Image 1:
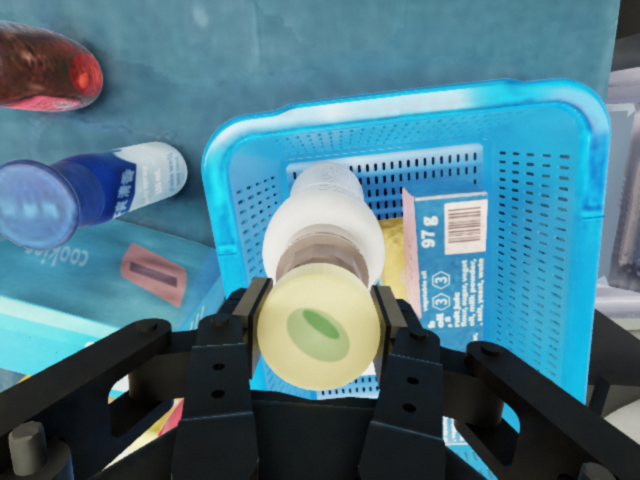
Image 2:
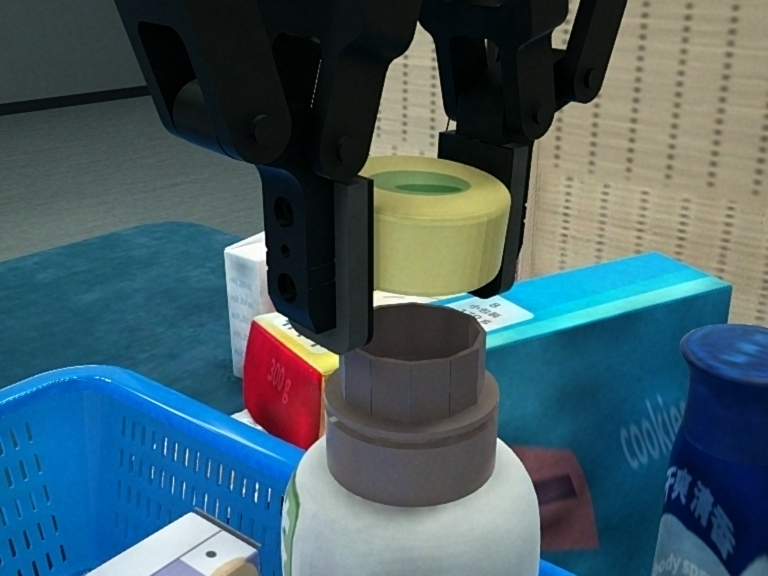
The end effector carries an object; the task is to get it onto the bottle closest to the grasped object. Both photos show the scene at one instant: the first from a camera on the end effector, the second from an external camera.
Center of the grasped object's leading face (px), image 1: [319, 315]
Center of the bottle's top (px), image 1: [321, 293]
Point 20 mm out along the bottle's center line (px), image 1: [320, 316]
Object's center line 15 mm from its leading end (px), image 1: [318, 331]
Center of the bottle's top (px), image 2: [411, 330]
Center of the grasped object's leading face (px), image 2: [410, 257]
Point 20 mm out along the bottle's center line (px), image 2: [412, 249]
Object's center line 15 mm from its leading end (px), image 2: [417, 195]
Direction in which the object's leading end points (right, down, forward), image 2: [-0.08, 0.89, 0.45]
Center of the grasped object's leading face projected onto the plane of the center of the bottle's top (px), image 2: [410, 329]
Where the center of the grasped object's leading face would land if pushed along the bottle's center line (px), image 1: [320, 294]
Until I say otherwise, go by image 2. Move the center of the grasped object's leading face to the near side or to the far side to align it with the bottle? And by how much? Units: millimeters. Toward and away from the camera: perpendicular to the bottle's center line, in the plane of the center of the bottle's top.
Near side, 0.6 mm
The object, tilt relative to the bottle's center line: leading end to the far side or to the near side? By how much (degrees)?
Far side, 5°
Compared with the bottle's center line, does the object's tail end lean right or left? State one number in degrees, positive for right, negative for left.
5
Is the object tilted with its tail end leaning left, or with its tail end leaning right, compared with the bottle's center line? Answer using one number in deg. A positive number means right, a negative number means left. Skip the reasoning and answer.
5
